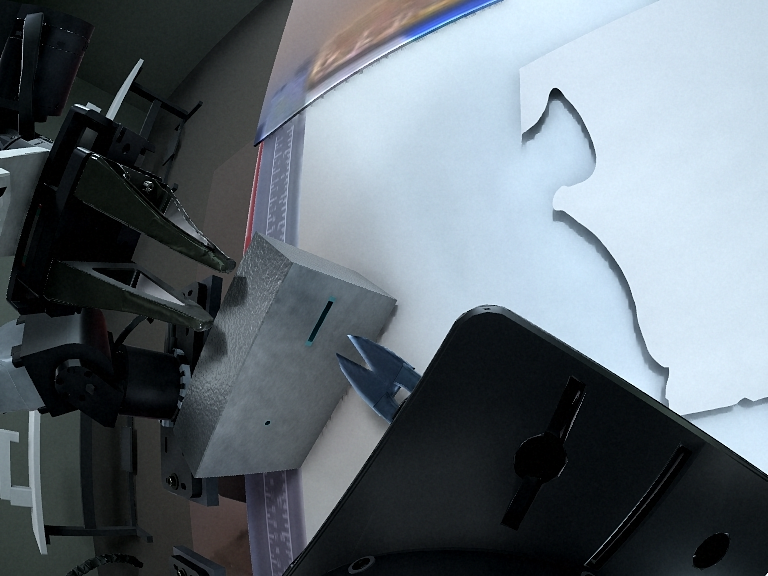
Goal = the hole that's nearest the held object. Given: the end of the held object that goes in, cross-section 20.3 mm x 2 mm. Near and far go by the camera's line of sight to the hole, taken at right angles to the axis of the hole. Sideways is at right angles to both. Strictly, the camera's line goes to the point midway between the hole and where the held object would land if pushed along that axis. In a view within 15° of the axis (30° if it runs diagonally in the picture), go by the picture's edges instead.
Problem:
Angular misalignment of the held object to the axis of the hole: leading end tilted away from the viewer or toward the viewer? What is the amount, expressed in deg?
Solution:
Toward, 2°
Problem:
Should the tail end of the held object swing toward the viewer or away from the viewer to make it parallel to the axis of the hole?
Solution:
Toward
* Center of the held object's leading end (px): (342, 343)
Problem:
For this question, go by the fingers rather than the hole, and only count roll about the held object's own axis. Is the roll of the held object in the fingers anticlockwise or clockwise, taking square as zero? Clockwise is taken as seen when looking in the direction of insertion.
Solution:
Clockwise
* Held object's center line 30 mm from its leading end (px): (386, 382)
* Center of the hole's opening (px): (320, 321)
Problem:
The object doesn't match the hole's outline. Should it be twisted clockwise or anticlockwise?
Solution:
anticlockwise
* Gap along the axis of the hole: 10 mm
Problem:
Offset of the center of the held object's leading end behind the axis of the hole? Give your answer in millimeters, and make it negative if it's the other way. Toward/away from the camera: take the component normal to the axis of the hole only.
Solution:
10
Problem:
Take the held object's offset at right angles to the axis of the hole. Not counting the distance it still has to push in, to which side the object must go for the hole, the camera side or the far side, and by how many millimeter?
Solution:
To the camera side, 10 mm.
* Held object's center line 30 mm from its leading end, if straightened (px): (385, 382)
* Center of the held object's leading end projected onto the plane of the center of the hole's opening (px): (329, 332)
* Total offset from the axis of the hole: 10 mm
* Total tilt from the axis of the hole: 2°
